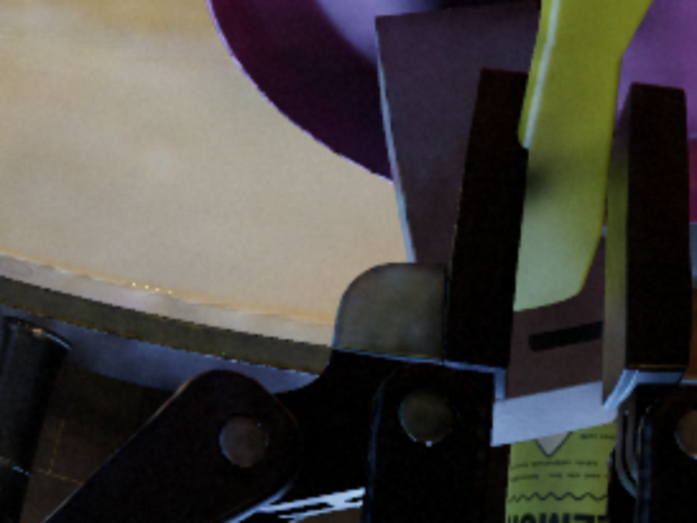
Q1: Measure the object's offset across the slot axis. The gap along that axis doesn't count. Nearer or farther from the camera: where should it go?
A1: farther
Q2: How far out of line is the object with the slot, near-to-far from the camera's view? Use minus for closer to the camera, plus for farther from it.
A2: -3.5 mm
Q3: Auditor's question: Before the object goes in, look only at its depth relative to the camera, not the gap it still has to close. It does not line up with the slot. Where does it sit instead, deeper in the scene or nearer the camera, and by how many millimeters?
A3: Nearer the camera, 3.5 mm
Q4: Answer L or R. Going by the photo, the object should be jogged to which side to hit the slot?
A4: R
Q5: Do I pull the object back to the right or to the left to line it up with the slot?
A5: right
